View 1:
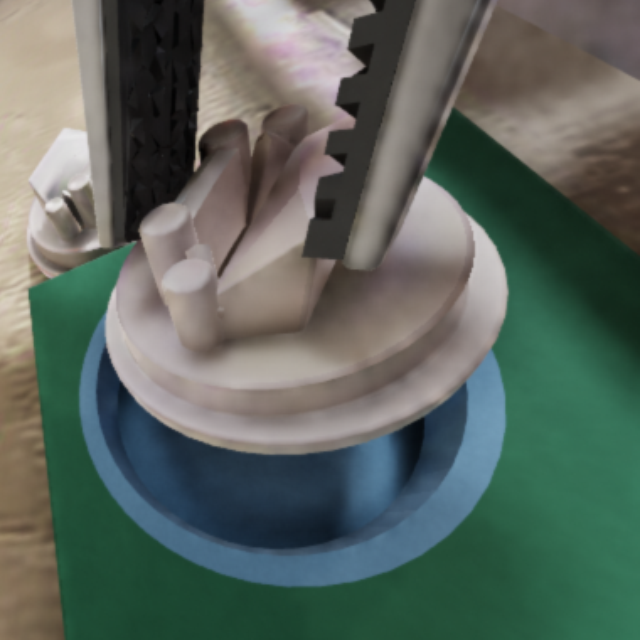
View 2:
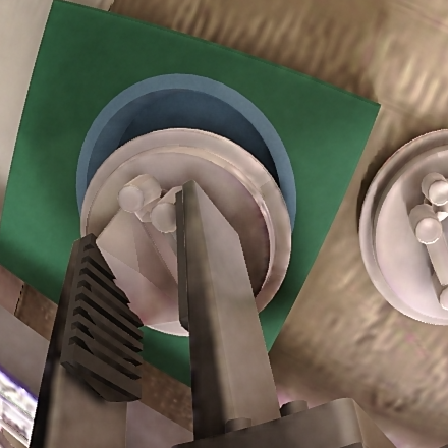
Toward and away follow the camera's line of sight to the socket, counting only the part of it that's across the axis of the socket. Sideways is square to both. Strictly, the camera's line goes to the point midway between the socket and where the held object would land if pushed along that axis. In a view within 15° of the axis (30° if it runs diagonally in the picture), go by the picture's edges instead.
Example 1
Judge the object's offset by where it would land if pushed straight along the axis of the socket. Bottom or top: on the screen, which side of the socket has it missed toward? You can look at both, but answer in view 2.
bottom
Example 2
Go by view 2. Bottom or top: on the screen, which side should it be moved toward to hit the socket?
top
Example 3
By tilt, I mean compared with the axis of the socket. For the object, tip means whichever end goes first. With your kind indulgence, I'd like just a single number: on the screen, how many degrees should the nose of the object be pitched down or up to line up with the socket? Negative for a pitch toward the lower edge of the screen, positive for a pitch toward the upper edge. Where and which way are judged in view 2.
-7°
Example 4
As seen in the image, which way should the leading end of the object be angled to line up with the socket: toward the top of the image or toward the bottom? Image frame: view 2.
bottom
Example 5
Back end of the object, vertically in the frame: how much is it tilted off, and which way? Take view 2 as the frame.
7°, down
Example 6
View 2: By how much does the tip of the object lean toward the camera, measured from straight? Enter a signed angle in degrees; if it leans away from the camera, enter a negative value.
-8°
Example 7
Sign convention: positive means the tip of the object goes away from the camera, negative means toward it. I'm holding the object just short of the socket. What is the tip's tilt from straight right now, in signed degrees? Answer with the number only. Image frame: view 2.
8
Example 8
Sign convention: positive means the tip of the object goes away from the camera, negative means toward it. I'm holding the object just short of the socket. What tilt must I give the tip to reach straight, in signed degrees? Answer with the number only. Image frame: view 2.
-8
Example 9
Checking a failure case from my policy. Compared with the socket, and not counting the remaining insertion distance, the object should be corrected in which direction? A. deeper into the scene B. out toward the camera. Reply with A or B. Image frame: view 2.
A
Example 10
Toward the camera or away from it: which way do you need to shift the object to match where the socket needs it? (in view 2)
Away
